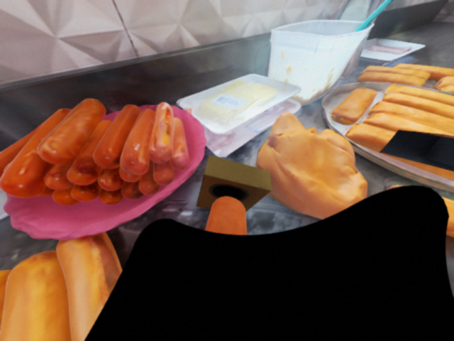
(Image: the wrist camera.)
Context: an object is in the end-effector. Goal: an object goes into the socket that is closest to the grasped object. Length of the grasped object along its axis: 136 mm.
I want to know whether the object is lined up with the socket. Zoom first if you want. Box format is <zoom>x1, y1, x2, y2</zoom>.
<zoom>190, 140, 290, 240</zoom>
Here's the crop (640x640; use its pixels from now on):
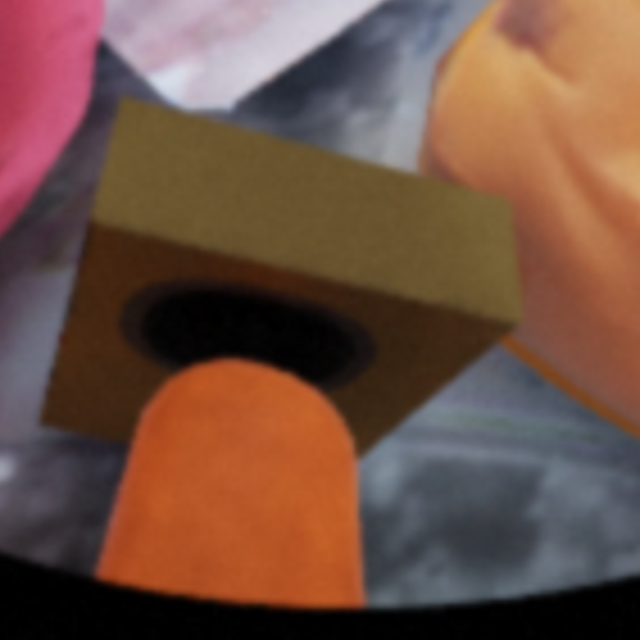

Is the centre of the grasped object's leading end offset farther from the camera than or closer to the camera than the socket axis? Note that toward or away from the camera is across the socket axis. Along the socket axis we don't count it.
Closer

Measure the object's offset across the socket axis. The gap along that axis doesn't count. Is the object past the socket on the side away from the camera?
No

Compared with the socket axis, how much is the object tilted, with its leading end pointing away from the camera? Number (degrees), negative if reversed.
1
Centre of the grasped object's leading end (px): [247, 372]
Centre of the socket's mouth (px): [246, 342]
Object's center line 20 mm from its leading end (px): [232, 544]
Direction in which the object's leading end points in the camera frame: [0.09, -0.78, 0.62]
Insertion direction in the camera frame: [0.10, -0.79, 0.61]
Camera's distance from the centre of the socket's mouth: 11.5 cm
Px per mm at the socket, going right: 7.6
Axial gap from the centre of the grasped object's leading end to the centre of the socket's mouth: 8 mm
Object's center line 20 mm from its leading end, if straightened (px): [230, 545]
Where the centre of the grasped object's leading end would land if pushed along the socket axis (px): [253, 316]
